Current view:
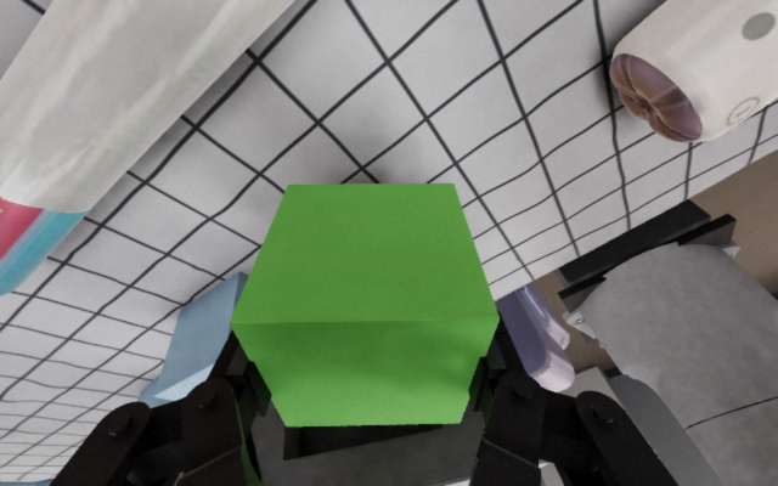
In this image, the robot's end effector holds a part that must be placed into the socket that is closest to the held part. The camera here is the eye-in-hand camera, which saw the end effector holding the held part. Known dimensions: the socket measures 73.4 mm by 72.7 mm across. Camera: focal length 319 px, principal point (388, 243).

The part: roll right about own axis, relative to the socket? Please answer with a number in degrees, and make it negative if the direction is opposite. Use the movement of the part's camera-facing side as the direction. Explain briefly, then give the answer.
Across its leading end, its midline runs from (301, 348) to (447, 346)
Matched to the socket, that would run from (300, 359) to (444, 336)
So it's rolled about 9° left
So: -9
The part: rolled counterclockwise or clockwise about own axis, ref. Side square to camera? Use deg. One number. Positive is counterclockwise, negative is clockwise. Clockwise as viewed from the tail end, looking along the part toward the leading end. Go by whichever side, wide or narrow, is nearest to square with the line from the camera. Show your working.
Across its leading end, its midline runs from (301, 348) to (447, 346)
Square to the camera, that would run from (301, 352) to (446, 342)
So it's rolled about 3° clockwise
So: -3
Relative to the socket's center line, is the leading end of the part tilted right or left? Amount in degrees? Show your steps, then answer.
Leading end at (374, 347)
50 mm back along its center line: (371, 276)
If it were straight, that would be at (368, 287)
The difference has a component of 4.6 px right
At about 2.67 px/mm, that's 4.6 / 2.67 = 1.7 mm
Its tail end leans asin(1.7 / 50) = 2° that way, so its leading end points left
So: Left, 2°
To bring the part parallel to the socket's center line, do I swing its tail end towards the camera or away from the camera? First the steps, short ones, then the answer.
If it were straight, the part would be seen about 25° from end-on
It's seen about 31° from end-on
Its tail end leans 31 - 25 = 6° away from the camera, so its leading end points towards the camera
So: Towards
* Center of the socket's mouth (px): (357, 366)
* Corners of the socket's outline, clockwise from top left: (289, 317), (409, 298), (443, 428), (283, 461)
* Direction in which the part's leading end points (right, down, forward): [0.00, 0.76, 0.65]
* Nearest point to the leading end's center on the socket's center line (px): (353, 348)
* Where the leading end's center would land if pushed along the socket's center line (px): (376, 365)
